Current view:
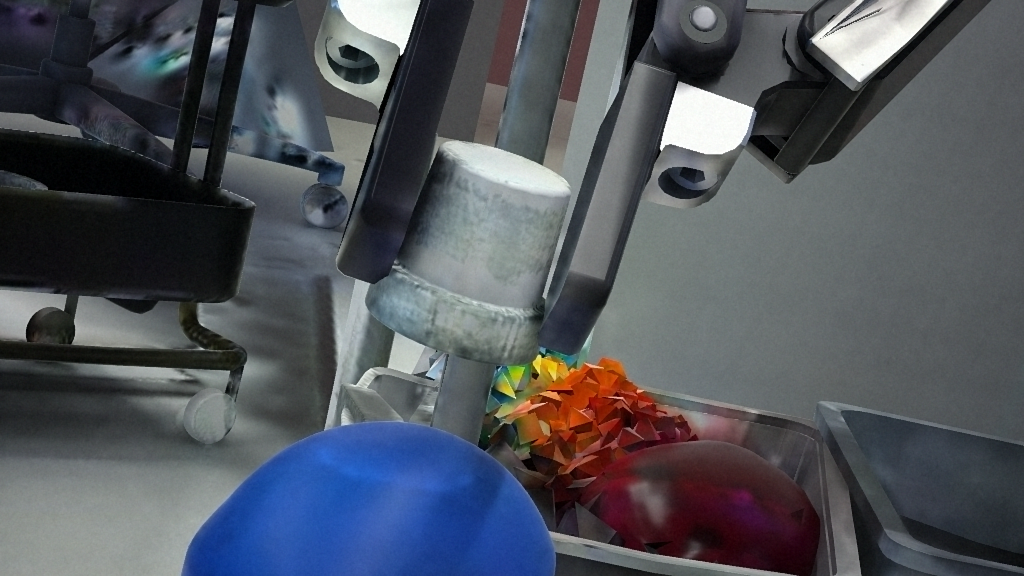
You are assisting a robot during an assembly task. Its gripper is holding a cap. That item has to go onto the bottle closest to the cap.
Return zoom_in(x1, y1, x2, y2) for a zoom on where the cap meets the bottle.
zoom_in(140, 36, 680, 576)
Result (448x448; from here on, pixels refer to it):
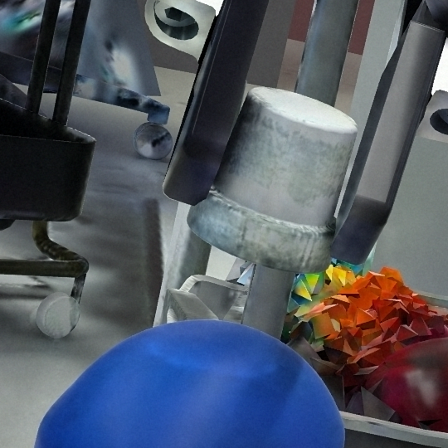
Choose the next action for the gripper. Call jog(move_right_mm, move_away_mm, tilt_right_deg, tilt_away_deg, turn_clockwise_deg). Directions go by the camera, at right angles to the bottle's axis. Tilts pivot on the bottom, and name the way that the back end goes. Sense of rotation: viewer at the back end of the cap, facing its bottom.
jog(-1.0, 4.8, -6, 5, 0)
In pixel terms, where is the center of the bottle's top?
x=232, y=326
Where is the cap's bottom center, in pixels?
x=257, y=243
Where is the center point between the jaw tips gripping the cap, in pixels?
x=273, y=208
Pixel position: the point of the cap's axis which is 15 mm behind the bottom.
x=285, y=161
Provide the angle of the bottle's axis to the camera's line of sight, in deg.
78
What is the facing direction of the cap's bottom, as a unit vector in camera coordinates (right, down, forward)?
[-0.32, 0.92, 0.25]
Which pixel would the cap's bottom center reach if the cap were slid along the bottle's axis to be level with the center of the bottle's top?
x=237, y=333
